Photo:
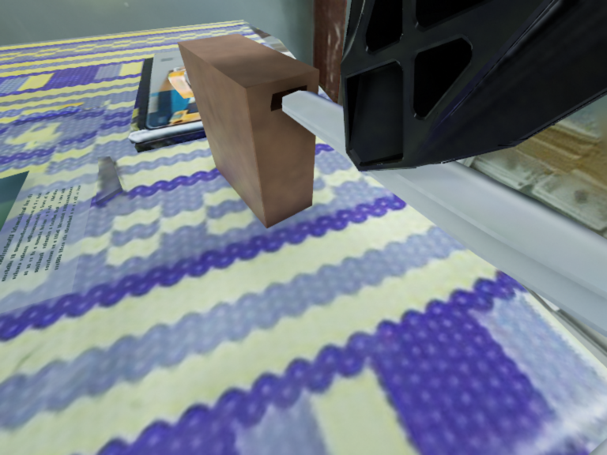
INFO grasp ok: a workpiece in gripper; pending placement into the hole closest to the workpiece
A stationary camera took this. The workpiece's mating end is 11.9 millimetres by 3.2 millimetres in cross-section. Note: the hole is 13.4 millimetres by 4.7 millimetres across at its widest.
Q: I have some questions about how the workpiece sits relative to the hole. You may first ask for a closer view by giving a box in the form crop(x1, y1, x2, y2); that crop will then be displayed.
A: crop(250, 40, 350, 140)
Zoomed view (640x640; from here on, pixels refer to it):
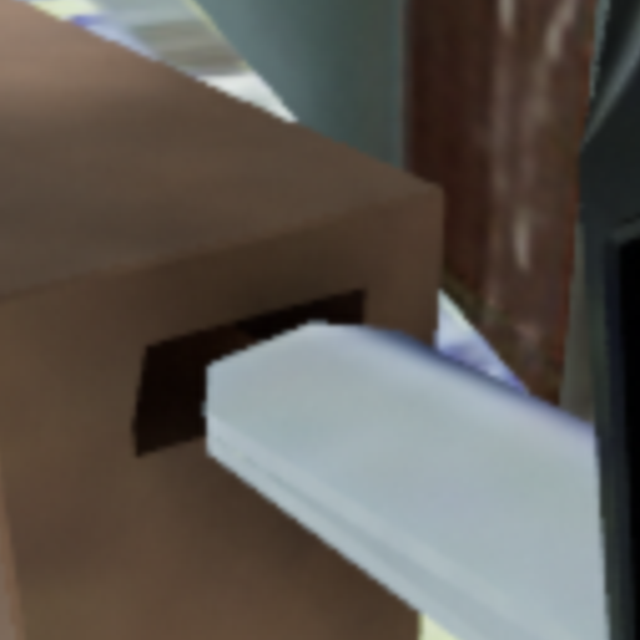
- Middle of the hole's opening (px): (251, 371)
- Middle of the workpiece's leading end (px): (261, 364)
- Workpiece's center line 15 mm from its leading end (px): (459, 485)
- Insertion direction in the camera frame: [-0.59, -0.62, 0.52]

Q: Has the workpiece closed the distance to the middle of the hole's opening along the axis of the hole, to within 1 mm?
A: Yes
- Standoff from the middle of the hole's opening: 0.2 mm
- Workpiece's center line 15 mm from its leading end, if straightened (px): (460, 484)
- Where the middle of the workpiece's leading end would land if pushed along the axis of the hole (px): (258, 362)

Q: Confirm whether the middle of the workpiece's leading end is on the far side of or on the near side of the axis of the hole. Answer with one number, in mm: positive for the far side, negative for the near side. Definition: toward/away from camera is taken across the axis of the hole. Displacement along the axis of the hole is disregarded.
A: 0.1

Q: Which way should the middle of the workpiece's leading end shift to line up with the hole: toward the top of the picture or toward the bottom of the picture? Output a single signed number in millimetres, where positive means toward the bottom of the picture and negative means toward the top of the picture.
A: 0.5

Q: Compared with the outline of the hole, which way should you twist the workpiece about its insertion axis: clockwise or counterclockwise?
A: Twist it clockwise.

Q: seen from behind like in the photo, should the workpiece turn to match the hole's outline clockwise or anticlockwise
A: clockwise
